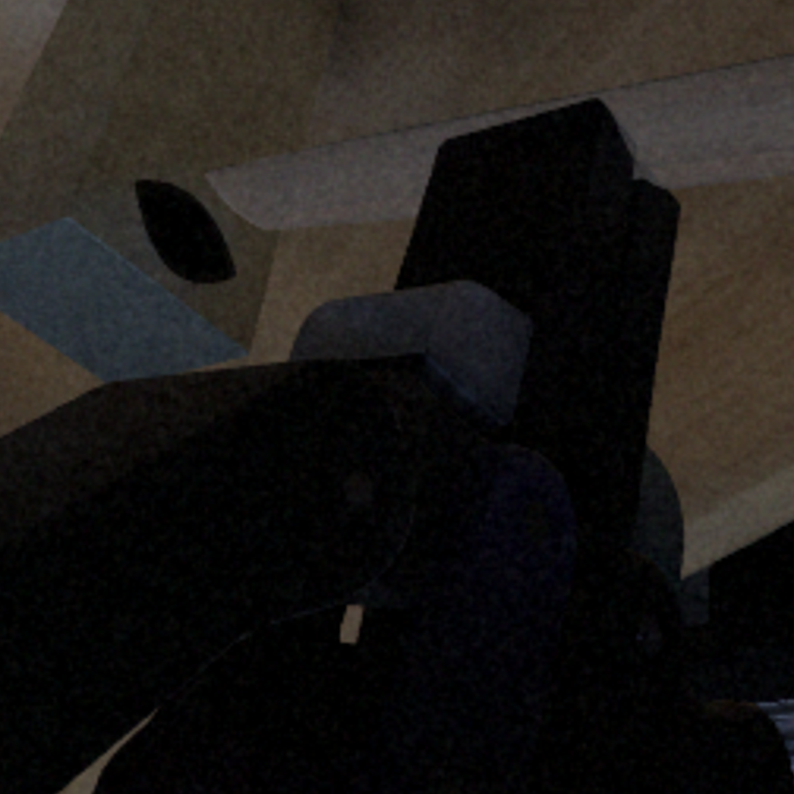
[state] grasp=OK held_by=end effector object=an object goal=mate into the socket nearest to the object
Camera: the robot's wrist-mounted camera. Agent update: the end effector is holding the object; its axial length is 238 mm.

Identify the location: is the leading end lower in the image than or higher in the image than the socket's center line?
Higher
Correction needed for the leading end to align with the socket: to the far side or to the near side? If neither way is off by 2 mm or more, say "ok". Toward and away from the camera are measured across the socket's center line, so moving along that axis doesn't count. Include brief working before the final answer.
Leading end at (234, 202), socket at (185, 234)
Gap along the axis ≈ 3.2 mm
Pushed straight in, it lands at (218, 207)
Its miss has a component of 40.5 px to the far side
Scale that way ≈ 4.78 px/mm
Offset = 40.5 / 4.78 = 8.5 mm
Final answer: Near side
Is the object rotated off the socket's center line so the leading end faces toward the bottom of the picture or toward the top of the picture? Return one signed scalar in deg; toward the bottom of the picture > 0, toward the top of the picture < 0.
-7
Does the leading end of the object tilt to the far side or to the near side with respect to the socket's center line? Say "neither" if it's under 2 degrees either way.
Far side
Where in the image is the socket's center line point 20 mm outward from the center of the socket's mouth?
(290, 198)
